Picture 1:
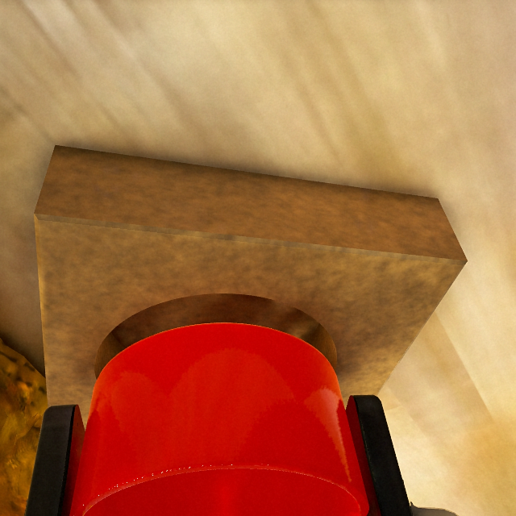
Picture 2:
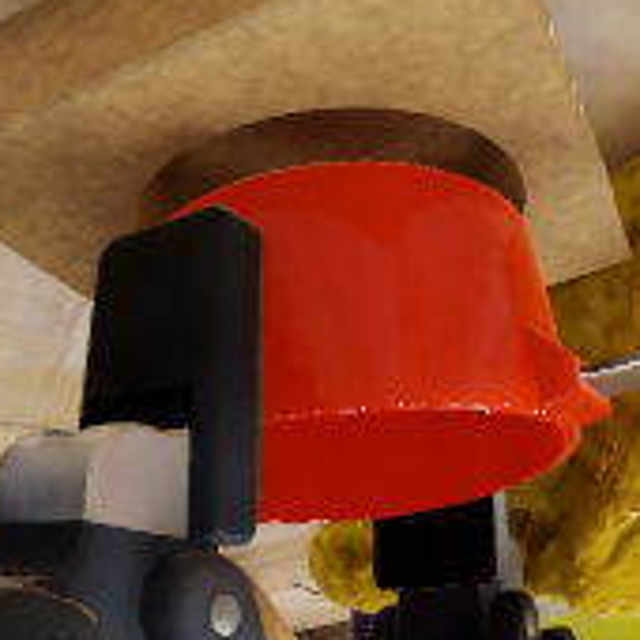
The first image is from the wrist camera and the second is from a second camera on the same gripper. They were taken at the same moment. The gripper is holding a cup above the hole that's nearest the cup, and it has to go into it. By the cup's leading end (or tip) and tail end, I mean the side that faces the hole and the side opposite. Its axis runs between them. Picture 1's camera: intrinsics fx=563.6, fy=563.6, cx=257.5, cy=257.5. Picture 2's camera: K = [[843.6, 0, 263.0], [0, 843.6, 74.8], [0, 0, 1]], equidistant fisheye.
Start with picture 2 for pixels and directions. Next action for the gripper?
It's lined up and straight, so slide it straight in.
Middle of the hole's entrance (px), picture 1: (218, 372)
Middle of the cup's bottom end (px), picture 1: (217, 394)
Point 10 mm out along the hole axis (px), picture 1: (219, 407)
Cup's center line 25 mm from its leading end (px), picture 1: (220, 493)
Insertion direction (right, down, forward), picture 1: [-0.08, -0.71, 0.70]
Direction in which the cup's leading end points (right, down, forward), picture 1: [-0.08, -0.70, 0.71]
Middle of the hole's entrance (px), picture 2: (330, 233)
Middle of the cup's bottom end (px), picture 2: (334, 269)
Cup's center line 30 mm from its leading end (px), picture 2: (350, 458)
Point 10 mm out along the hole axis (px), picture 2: (335, 289)
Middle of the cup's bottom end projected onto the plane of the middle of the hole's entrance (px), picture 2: (331, 234)
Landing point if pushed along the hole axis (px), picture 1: (217, 372)
